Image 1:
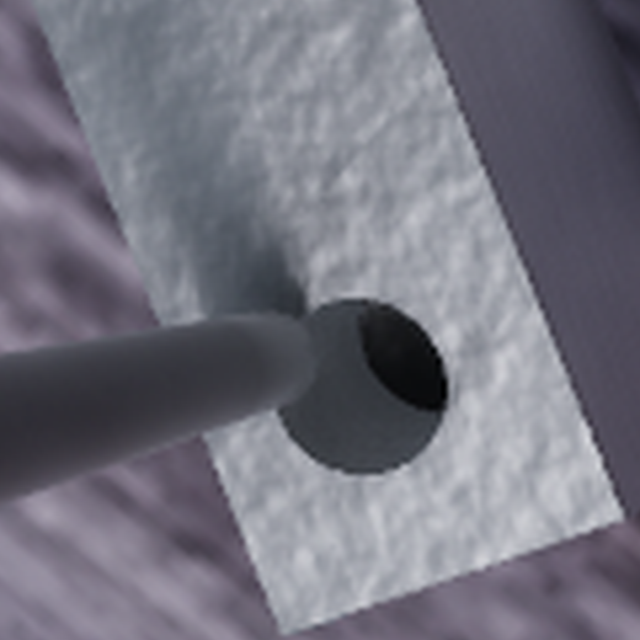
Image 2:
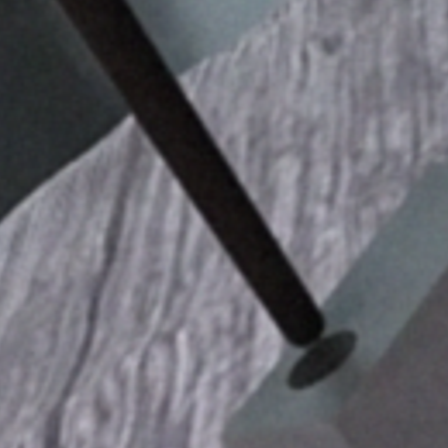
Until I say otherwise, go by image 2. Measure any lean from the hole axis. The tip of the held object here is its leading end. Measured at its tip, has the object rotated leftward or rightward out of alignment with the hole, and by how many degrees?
Leftward, 5°

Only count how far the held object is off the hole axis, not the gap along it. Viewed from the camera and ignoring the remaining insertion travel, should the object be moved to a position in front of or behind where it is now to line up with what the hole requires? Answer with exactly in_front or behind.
in_front
